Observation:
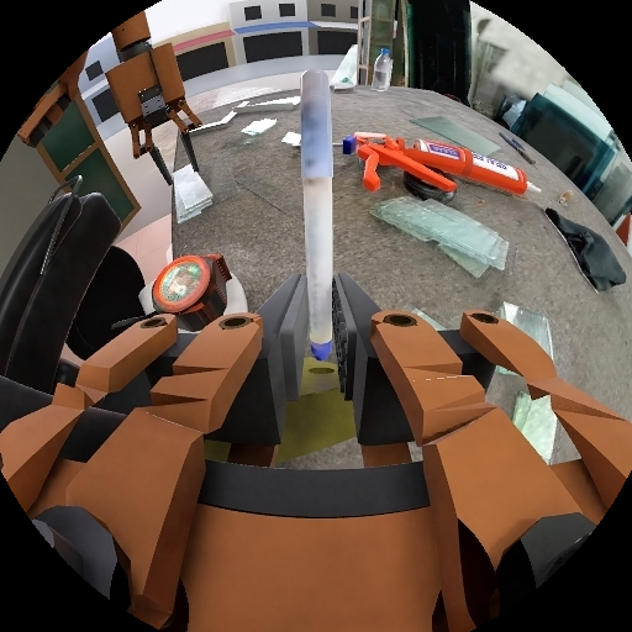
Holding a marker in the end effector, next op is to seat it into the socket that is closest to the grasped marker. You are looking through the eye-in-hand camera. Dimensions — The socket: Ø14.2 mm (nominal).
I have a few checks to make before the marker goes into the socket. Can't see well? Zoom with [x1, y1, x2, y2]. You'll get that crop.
[250, 300, 380, 430]
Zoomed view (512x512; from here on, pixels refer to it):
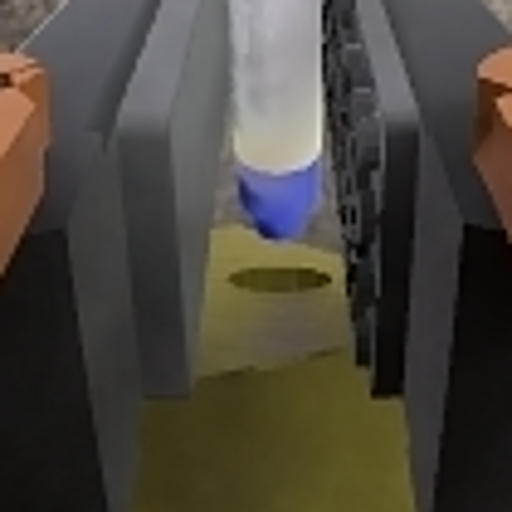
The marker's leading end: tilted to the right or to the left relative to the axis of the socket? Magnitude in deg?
0 deg
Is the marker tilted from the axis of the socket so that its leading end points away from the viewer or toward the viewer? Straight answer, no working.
away
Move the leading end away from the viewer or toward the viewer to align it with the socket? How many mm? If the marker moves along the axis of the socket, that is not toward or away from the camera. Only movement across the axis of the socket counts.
Can't tell exactly from this view: probably between 8.0 mm toward and 3.0 mm away. I'd look again from closer, or from another side.
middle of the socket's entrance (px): (279, 278)
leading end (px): (278, 225)
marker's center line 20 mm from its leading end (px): (276, 102)
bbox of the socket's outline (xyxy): [227, 266, 331, 292]
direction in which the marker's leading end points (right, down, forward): [0.03, 0.85, 0.53]
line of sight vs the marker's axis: 49 deg
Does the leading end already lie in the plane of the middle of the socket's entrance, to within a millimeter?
no
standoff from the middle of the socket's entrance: 7.4 mm
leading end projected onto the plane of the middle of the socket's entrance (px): (279, 278)
